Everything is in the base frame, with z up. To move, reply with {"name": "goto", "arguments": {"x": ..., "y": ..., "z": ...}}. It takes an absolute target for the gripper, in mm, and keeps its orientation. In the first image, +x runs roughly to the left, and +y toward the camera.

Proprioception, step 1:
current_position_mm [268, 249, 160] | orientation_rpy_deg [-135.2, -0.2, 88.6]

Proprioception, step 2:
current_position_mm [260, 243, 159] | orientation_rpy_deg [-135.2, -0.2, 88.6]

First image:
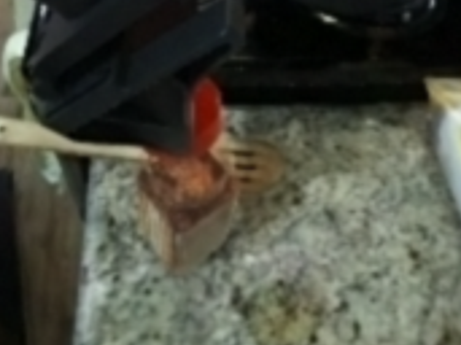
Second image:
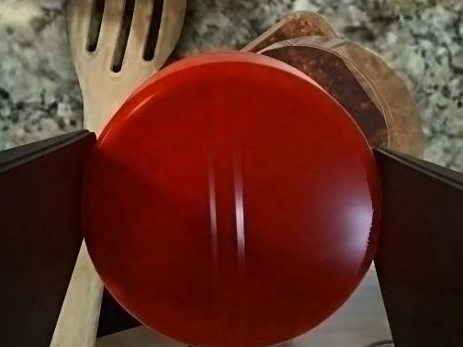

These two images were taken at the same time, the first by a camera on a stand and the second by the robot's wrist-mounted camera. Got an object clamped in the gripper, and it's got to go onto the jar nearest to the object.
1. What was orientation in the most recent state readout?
[-135.2, -0.2, 88.6]

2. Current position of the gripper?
[260, 243, 159]
